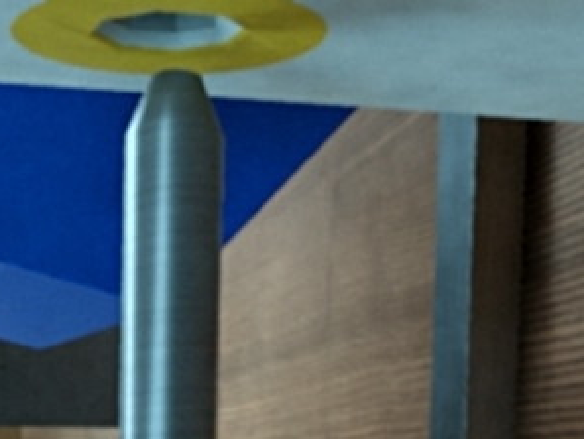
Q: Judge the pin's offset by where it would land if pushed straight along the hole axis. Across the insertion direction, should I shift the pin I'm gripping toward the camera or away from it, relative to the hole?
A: I should shift it away from the camera.
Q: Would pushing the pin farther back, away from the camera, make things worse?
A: No
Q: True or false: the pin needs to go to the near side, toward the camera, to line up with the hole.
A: False
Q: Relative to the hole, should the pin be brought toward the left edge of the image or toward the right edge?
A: It should be brought toward the left edge.
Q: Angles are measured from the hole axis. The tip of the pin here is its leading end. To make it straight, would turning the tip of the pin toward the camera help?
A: Yes
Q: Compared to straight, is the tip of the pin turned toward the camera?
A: No
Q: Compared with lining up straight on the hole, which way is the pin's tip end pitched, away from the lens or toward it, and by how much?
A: Away from the lens, 2°
